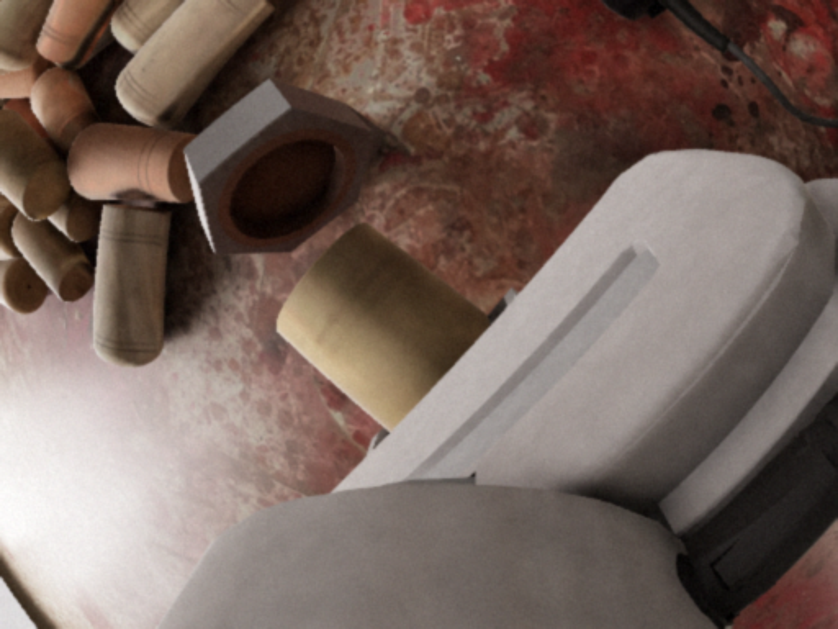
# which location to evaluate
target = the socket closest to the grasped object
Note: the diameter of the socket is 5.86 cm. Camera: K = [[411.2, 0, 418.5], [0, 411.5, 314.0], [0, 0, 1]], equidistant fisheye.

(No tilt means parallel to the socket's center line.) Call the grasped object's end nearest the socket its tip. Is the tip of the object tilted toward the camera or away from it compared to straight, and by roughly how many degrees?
Toward the camera, 17°
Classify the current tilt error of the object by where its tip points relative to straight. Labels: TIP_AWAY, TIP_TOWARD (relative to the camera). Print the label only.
TIP_TOWARD
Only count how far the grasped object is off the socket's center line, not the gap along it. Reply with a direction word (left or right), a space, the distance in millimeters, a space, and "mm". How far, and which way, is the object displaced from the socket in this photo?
left 7.2 mm
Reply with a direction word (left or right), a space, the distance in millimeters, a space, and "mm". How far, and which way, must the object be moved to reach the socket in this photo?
right 7.2 mm
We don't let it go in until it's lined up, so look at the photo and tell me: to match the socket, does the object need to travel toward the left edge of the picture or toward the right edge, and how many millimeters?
Toward the right edge, 7.2 mm
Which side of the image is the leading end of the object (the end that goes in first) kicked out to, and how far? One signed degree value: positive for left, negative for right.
17°
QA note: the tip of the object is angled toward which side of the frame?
Left
